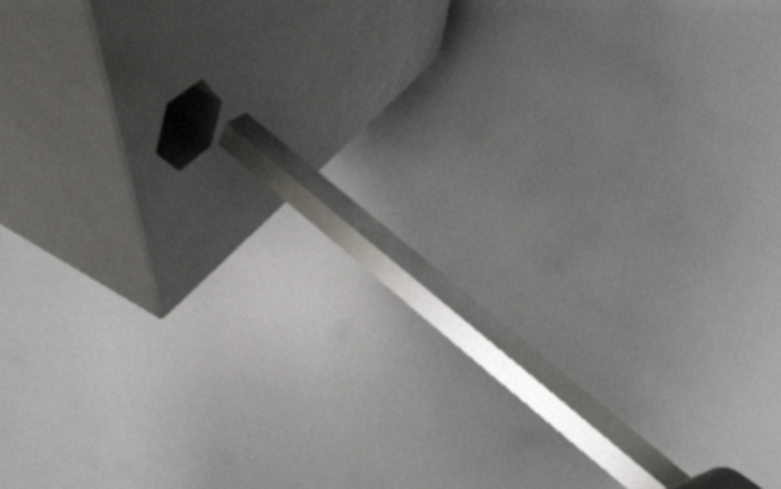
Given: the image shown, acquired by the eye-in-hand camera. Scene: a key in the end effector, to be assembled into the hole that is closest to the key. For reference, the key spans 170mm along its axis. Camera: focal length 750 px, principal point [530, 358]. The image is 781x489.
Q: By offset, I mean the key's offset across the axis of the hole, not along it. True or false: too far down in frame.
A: False

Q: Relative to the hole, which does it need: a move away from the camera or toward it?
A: away

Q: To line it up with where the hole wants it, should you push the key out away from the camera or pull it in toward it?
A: Push out

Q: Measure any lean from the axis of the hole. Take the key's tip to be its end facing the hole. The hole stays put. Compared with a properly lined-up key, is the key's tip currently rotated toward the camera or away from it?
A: The tip is rotated 9.8° away from the camera.

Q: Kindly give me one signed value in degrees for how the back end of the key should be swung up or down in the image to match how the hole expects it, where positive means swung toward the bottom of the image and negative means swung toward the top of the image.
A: -8.5°

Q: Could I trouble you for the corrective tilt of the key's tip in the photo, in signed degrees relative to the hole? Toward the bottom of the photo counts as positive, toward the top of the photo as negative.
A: +8.5°
